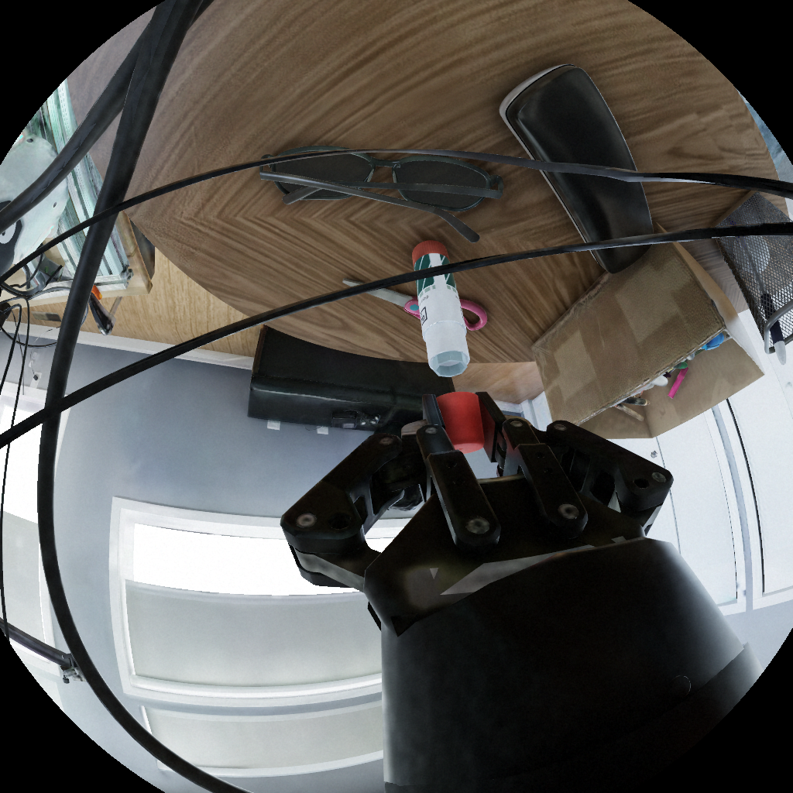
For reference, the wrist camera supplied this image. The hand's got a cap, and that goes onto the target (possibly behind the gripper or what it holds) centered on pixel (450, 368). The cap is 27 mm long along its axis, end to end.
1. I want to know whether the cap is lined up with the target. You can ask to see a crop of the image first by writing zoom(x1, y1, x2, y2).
zoom(380, 320, 520, 460)
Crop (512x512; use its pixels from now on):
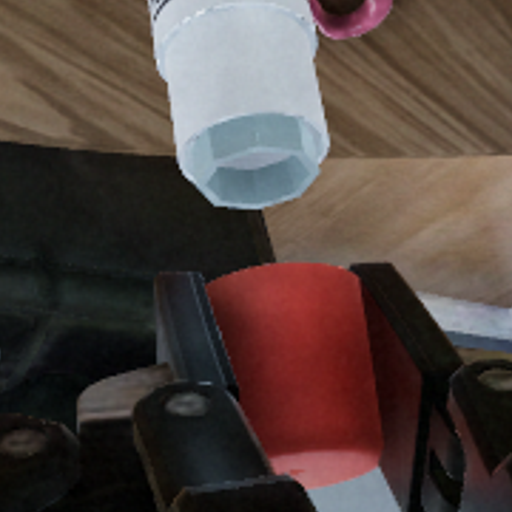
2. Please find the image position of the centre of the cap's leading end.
(274, 299)
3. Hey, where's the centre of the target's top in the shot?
(257, 179)
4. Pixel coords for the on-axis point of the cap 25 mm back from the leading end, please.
(295, 462)
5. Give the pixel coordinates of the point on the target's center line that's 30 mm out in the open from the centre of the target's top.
(284, 362)
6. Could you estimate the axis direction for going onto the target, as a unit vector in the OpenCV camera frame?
[-0.05, -0.90, 0.44]
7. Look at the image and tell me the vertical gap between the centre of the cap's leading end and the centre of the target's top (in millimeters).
18 mm
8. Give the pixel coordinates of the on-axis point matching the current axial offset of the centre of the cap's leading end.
(274, 288)
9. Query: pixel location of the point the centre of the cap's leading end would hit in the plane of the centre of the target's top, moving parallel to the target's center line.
(258, 191)
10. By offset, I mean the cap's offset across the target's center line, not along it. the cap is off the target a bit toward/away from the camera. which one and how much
away, 4 mm
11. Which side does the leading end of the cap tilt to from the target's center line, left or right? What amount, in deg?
0 degrees
